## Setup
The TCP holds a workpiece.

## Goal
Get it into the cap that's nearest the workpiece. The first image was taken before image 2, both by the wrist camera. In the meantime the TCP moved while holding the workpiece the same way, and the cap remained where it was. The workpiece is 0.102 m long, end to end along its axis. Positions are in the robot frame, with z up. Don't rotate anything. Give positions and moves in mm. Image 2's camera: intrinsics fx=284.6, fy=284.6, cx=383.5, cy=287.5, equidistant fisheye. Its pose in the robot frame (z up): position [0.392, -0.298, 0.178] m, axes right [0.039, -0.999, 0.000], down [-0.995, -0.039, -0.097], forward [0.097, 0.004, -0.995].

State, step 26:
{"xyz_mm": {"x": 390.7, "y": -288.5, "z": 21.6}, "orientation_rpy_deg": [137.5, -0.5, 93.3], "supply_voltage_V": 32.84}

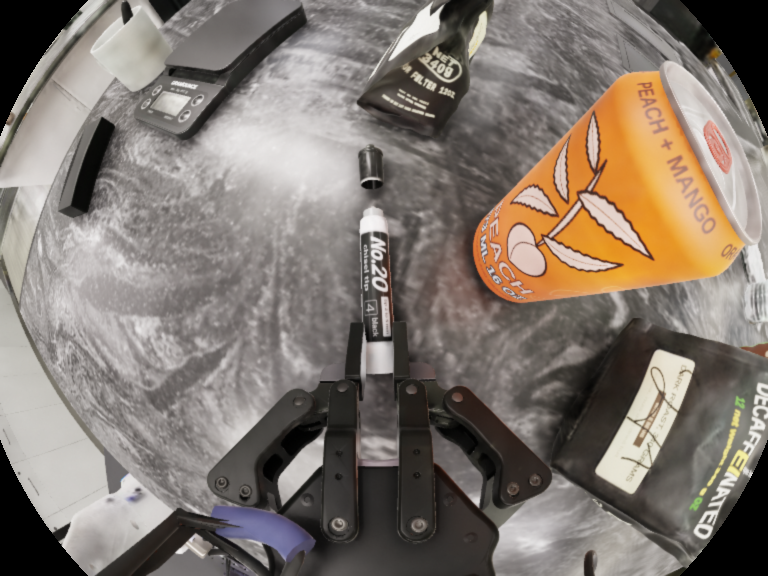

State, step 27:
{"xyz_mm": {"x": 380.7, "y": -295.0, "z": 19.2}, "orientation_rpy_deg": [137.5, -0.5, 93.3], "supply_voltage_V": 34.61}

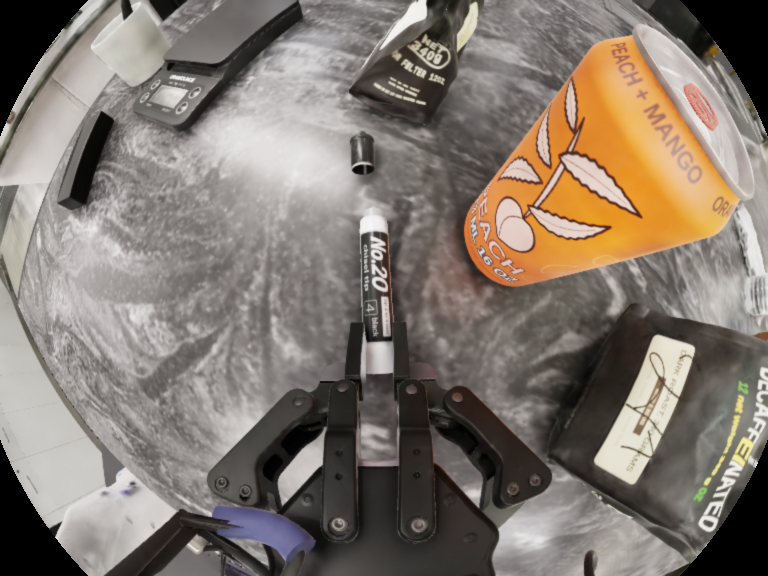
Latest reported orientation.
[137.5, -0.5, 93.3]

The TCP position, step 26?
{"x": 390.7, "y": -288.5, "z": 21.6}
